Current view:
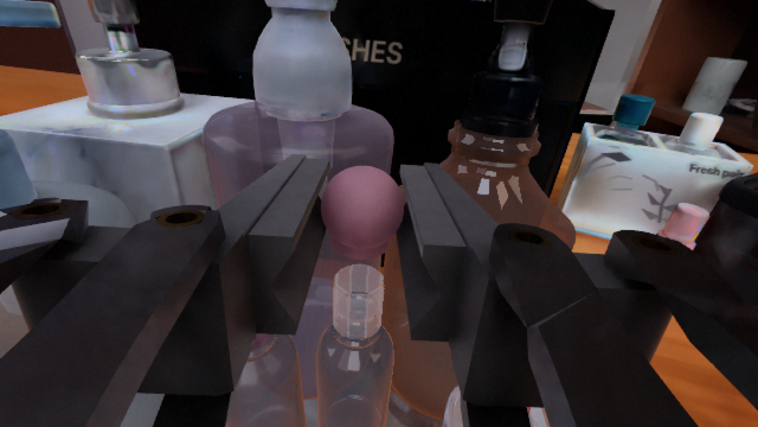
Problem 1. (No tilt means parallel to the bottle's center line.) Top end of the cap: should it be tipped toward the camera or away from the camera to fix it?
away
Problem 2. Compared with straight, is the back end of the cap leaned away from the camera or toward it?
Toward the camera
